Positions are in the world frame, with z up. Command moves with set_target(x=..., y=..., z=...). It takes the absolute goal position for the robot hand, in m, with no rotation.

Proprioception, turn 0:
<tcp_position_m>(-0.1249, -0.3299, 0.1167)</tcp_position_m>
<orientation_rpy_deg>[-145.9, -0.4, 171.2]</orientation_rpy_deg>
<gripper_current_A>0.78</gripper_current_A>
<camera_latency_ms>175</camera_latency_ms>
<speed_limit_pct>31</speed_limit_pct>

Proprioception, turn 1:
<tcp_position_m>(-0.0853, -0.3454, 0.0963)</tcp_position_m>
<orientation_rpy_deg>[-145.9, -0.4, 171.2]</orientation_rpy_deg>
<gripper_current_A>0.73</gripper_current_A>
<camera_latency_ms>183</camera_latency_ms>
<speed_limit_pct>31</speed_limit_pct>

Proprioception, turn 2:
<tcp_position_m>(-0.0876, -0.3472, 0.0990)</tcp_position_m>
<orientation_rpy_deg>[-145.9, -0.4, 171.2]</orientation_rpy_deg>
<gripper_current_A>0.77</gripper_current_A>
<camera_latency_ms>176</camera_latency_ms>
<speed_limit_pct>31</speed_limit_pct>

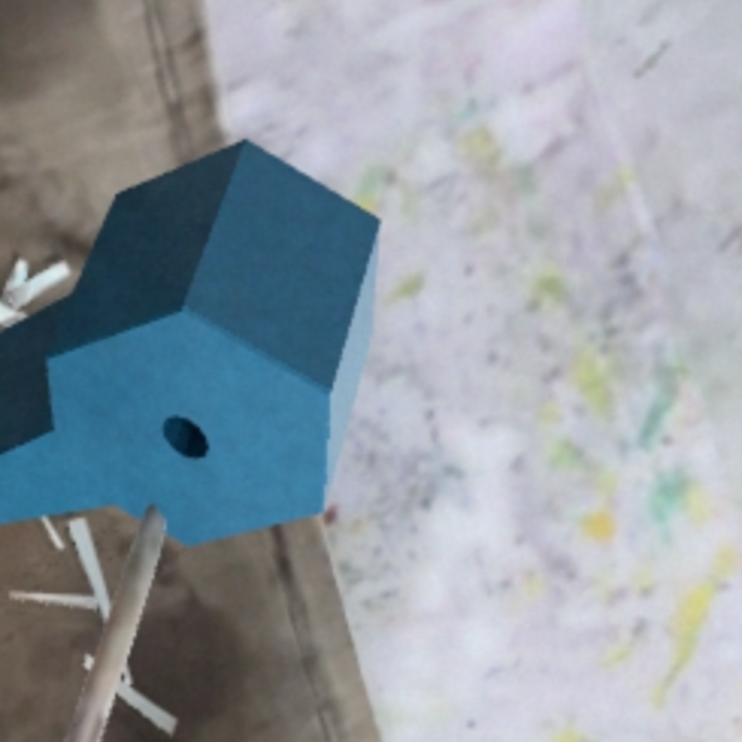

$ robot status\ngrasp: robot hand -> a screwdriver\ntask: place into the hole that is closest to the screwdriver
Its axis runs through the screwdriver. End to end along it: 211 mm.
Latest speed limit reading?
31%
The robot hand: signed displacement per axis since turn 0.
(0.0373, -0.0173, -0.0177)
